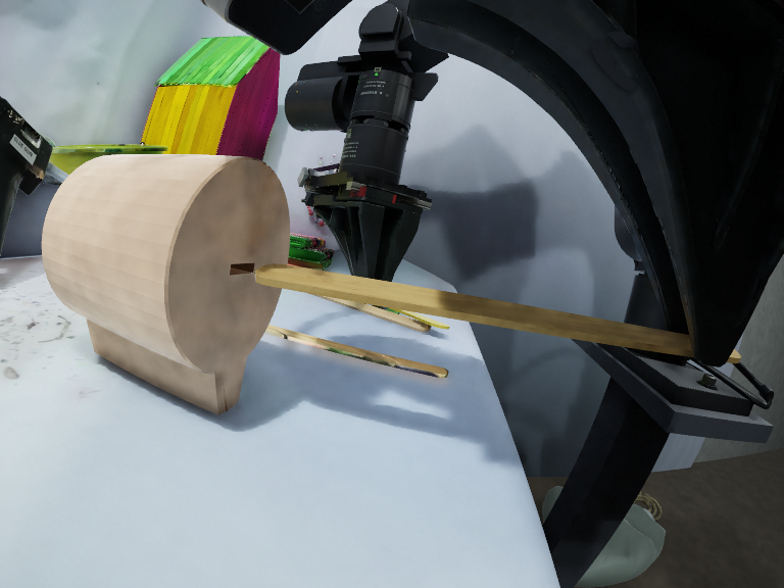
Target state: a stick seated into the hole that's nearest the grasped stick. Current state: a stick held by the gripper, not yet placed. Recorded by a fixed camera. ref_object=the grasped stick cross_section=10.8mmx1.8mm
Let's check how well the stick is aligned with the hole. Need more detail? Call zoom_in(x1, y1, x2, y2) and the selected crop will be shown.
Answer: zoom_in(200, 160, 420, 380)
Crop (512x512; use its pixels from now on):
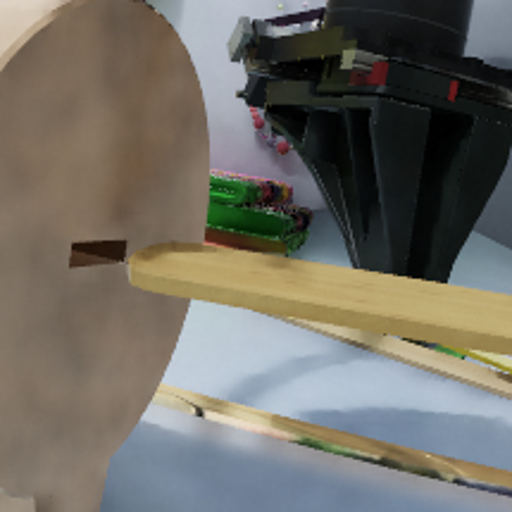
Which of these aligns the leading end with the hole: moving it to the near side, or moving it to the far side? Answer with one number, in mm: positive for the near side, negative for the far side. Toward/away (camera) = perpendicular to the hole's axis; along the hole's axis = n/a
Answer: -0.5
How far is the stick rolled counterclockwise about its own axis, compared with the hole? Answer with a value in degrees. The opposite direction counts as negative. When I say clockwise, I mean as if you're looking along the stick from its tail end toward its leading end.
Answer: 15
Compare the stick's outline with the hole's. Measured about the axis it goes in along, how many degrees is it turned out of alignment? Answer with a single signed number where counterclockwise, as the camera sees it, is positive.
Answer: +15 degrees
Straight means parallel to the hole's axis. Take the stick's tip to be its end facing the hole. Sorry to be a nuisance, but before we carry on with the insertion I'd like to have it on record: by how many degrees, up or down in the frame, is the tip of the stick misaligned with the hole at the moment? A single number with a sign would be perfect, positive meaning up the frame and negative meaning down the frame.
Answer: -3°
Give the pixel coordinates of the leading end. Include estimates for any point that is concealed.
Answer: (136, 259)
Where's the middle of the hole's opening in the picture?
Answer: (99, 253)
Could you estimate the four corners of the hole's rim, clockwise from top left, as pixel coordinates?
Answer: (72, 242), (127, 239), (124, 262), (68, 268)
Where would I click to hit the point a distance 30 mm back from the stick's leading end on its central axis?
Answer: (406, 305)
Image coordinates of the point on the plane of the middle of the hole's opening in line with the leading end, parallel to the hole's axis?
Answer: (97, 250)
